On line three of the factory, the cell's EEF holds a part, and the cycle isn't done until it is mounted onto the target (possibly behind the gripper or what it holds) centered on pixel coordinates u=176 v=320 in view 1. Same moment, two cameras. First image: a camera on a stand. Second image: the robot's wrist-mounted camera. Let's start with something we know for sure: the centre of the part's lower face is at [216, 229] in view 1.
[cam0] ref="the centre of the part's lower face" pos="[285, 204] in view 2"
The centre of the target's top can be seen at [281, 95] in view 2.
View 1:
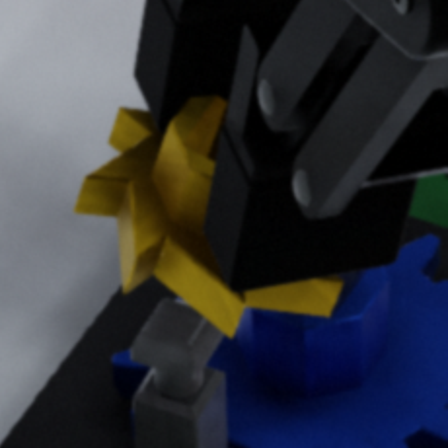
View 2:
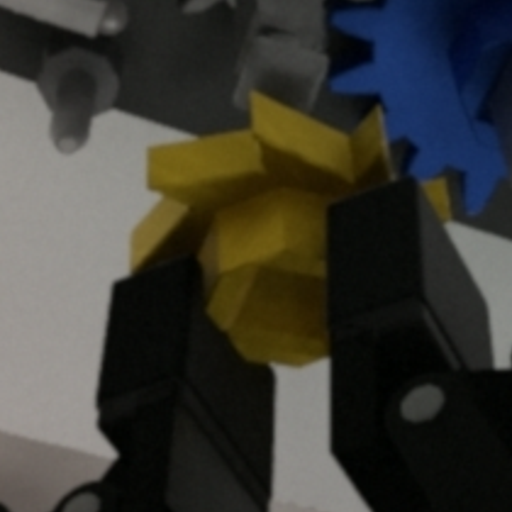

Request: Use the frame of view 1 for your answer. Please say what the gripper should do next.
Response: Tilt the part's tail end 15.9° left, pivoting on its leading end. Shift the part 0.47 cm left. Then guide it straight on.

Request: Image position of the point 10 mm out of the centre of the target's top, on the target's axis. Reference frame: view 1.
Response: [173, 256]

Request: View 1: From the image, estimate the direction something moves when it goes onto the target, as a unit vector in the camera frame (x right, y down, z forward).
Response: [0.10, 0.71, 0.69]

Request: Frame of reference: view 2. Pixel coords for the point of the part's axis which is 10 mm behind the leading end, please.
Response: [290, 280]

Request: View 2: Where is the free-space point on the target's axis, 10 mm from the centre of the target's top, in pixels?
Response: [283, 140]

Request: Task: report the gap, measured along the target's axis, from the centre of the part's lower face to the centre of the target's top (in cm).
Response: 1.45 cm

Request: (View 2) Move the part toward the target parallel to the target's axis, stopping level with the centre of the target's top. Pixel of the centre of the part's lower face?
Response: [282, 134]

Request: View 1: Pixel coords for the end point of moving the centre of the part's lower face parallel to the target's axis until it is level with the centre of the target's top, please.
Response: [218, 322]
